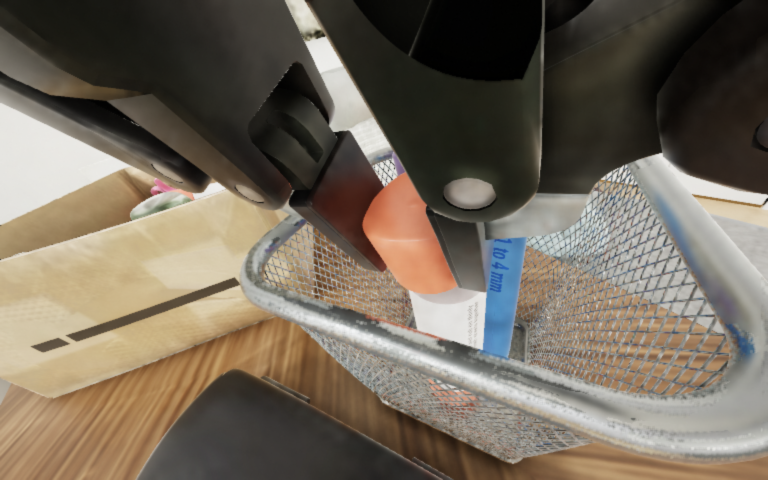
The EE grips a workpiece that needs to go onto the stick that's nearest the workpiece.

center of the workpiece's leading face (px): (430, 254)
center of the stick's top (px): (444, 272)
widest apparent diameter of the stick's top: 81 px
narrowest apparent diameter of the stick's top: 57 px
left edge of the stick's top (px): (405, 275)
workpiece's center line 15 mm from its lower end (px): (420, 225)
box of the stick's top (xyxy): [406, 247, 487, 304]
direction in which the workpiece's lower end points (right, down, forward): [0.33, 0.58, 0.75]
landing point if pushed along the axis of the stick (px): (432, 270)
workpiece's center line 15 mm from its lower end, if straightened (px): (425, 215)

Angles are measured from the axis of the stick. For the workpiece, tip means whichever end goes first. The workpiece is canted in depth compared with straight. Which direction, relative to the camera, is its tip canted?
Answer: Away from the camera

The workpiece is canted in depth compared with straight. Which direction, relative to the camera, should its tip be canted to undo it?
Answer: Toward the camera

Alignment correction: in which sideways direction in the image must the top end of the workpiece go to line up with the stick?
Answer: Right

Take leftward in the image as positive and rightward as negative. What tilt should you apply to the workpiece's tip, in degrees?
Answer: 6°

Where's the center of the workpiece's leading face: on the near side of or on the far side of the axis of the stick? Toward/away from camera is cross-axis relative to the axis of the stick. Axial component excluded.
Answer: far side
